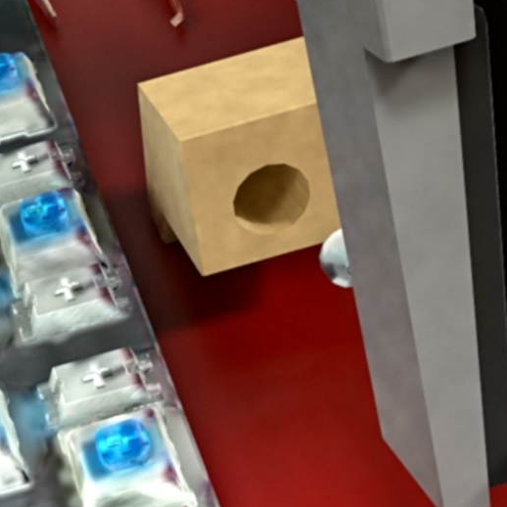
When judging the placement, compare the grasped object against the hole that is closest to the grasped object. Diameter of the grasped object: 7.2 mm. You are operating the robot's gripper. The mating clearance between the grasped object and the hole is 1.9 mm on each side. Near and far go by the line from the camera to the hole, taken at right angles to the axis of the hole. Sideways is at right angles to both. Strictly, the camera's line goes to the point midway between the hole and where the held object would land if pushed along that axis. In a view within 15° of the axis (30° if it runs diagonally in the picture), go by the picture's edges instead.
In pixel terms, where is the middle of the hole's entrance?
(271, 199)
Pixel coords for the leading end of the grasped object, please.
(347, 251)
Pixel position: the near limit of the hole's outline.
(249, 173)
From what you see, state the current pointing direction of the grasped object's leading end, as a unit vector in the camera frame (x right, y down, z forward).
[-0.11, -0.43, 0.90]
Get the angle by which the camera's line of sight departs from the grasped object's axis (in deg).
34
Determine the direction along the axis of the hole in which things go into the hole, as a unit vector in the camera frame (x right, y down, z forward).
[-0.13, -0.47, 0.88]
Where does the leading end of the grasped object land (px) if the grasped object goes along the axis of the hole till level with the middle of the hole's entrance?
(256, 145)
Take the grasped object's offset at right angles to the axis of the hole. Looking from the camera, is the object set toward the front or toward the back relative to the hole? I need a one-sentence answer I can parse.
It is set toward the front.
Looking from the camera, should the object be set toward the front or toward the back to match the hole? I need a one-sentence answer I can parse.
It should be set toward the back.
